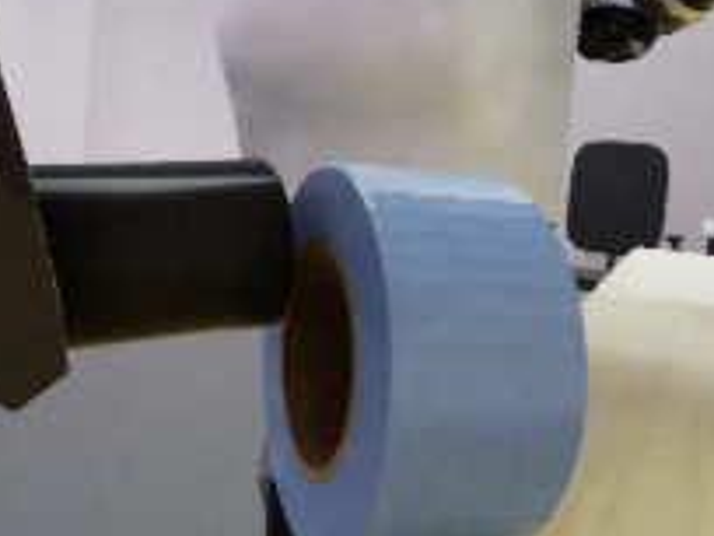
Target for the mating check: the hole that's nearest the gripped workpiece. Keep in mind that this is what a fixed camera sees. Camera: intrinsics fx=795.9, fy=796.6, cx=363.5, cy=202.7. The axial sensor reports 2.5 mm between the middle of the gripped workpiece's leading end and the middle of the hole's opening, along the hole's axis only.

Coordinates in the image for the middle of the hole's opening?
(313, 356)
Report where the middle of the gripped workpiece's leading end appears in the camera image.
(269, 241)
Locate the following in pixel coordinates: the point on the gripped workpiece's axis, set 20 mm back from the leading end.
(75, 256)
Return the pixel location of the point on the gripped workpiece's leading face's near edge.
(296, 236)
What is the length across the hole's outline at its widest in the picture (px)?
222 px
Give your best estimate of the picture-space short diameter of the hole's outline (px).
70 px
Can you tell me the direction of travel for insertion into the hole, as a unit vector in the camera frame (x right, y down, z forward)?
[0.93, 0.06, 0.37]
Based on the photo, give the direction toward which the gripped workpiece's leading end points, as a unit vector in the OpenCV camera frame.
[0.91, -0.05, 0.41]
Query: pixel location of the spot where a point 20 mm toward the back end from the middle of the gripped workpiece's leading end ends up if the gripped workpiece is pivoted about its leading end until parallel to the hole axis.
(75, 232)
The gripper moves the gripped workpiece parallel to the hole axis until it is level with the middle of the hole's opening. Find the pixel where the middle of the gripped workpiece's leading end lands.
(291, 242)
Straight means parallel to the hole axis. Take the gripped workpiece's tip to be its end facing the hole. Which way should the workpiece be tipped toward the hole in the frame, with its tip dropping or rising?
dropping
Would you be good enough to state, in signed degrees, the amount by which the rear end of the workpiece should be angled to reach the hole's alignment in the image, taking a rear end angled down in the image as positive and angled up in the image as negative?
-6.9°
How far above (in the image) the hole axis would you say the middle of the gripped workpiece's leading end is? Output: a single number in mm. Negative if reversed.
11.7
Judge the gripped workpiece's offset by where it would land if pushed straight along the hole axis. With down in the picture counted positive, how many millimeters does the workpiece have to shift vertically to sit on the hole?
11.7 mm
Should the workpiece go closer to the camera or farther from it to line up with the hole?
Closer
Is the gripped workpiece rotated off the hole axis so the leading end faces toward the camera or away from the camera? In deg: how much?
Away, 1.4°
